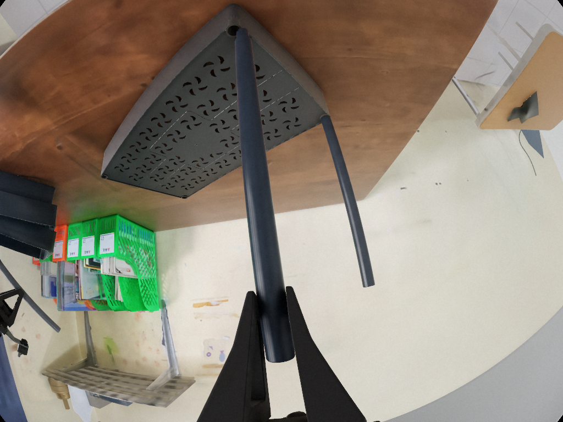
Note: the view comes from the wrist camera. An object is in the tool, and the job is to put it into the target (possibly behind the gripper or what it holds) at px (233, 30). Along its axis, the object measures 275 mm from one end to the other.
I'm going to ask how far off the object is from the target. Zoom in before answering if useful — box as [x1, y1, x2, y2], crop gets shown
[190, 0, 290, 100]
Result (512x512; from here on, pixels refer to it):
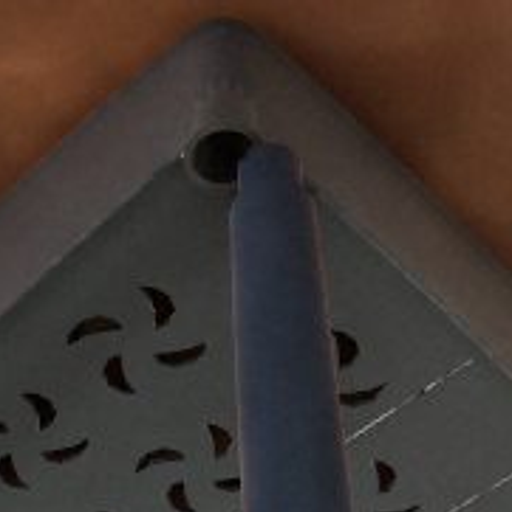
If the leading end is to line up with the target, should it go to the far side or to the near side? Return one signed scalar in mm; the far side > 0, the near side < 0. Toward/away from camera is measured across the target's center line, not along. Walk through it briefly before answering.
Leading end at (269, 168), target at (224, 156)
Gap along the axis ≈ 1.0 mm
Pushed straight in, it lands at (269, 166)
Its miss has a component of 13.8 px to the far side
Scale that way ≈ 4.07 px/mm
Offset = 13.8 / 4.07 = 3.4 mm
Answer: -3.4
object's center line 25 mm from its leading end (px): (274, 230)
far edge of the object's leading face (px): (270, 193)
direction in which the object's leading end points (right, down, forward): [-0.14, -0.95, 0.29]
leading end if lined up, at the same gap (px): (224, 159)
